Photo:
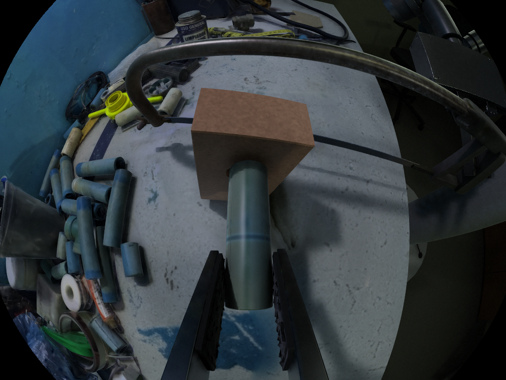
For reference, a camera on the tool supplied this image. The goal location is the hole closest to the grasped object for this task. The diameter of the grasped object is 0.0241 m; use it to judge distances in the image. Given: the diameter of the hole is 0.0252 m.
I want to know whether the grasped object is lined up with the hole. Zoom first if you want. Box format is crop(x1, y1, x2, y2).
crop(150, 80, 410, 340)
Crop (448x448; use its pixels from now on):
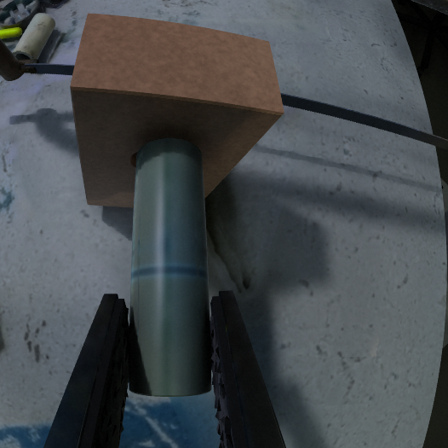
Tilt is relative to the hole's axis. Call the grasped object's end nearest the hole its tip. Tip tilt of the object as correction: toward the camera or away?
As correction, the tip should be tilted 8.0° toward the camera.
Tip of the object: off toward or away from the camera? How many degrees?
Away, 8.0°
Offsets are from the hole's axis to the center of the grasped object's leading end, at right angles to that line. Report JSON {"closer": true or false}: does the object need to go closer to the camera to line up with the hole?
{"closer": false}
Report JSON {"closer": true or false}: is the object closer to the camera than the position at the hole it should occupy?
{"closer": true}
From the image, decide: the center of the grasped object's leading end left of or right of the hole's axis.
right
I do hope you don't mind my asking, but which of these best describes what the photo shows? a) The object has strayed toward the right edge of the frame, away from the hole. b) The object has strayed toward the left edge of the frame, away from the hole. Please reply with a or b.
a
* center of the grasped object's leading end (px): (169, 156)
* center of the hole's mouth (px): (160, 161)
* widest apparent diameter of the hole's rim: 61 px
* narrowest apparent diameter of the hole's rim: 25 px
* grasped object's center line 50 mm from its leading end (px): (169, 294)
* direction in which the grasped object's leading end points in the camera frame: [-0.01, -0.89, 0.46]
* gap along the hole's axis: 4 mm
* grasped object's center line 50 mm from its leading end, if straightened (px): (168, 296)
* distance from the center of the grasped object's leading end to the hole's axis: 14 mm
